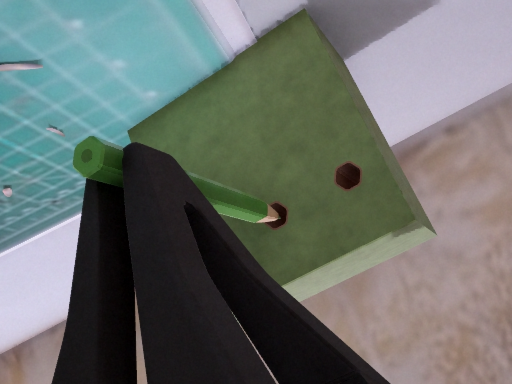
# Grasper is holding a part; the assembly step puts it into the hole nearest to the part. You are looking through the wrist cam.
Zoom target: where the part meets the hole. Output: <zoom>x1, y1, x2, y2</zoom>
<zoom>200, 160, 320, 280</zoom>
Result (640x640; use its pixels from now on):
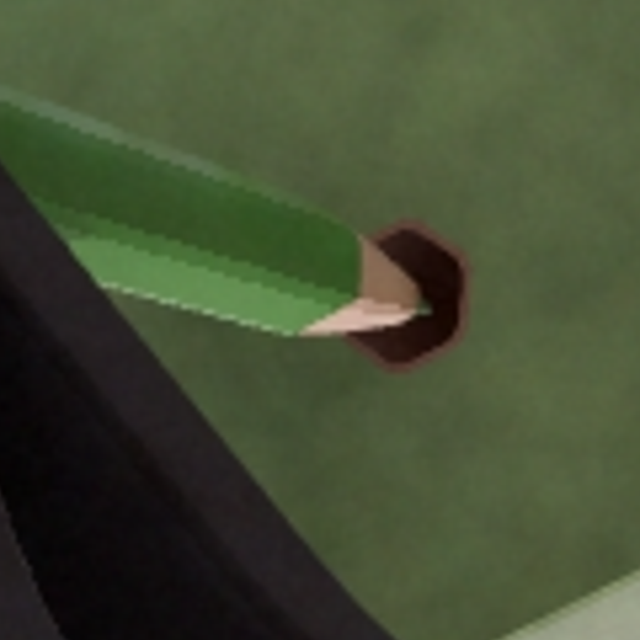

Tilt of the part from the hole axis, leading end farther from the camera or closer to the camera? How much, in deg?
0.6° farther

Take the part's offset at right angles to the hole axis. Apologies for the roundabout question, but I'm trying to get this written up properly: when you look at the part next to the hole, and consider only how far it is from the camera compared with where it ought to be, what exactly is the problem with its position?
It's too close to the camera

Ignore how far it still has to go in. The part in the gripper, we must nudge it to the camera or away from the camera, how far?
Away from the camera, 5.1 mm.
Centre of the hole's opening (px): [403, 296]
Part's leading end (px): [428, 309]
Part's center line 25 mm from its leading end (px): [261, 255]
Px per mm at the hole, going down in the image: 15.0
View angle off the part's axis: 23.2°
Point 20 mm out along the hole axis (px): [273, 254]
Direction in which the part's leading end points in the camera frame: [0.42, 0.16, 0.89]

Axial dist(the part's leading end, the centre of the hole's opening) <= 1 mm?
No
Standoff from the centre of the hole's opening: 6.9 mm
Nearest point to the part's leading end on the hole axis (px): [361, 283]
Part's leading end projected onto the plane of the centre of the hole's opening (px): [469, 321]
